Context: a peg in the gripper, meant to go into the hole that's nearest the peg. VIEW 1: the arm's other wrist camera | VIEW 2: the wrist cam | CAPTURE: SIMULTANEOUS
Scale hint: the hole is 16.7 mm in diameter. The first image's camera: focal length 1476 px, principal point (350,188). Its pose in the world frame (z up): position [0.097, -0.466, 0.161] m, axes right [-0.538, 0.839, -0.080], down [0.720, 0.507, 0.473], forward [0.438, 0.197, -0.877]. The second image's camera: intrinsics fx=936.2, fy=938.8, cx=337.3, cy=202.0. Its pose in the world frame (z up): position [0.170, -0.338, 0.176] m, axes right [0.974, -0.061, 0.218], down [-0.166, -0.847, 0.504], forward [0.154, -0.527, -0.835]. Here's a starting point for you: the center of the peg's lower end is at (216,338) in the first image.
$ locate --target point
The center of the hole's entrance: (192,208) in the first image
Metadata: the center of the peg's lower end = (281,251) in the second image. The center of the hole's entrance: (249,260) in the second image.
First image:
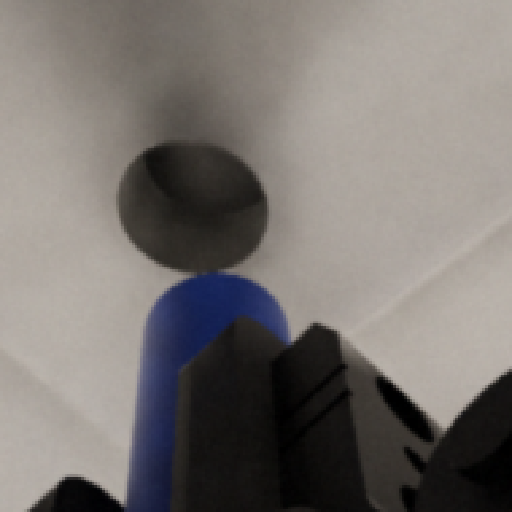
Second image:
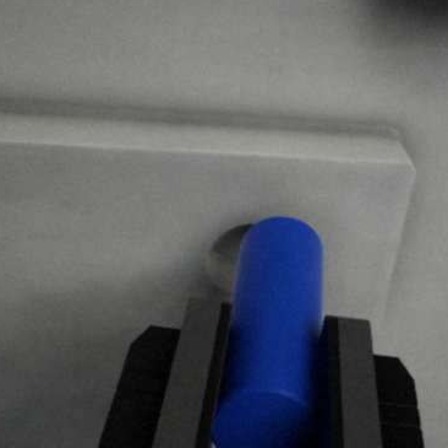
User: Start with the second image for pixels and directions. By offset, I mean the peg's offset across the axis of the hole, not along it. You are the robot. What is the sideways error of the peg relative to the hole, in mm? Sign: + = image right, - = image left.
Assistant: +6.6 mm
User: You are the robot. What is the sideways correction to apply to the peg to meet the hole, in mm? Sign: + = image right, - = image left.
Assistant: -6.6 mm
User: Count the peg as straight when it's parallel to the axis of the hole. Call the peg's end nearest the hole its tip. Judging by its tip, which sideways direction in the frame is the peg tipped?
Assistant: Right
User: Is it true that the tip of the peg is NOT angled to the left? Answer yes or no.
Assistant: yes
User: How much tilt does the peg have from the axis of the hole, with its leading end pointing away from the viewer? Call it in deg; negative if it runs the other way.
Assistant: 5
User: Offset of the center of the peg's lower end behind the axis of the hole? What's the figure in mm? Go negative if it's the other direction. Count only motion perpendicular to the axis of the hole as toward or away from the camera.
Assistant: -7.9
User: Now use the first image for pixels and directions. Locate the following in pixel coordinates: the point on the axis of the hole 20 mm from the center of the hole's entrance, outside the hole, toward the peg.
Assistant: (156,306)
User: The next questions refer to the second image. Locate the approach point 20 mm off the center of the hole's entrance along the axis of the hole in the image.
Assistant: (264,320)
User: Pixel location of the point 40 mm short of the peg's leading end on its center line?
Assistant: (268,390)
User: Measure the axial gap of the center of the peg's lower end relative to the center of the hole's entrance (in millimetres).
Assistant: 11.5 mm
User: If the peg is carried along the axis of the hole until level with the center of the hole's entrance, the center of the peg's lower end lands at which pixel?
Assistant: (272,220)
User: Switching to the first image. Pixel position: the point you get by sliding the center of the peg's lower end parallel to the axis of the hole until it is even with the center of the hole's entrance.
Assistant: (232,282)
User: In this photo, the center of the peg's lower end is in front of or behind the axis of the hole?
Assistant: Behind
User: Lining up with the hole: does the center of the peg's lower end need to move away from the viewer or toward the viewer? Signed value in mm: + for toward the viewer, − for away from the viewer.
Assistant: 7.6
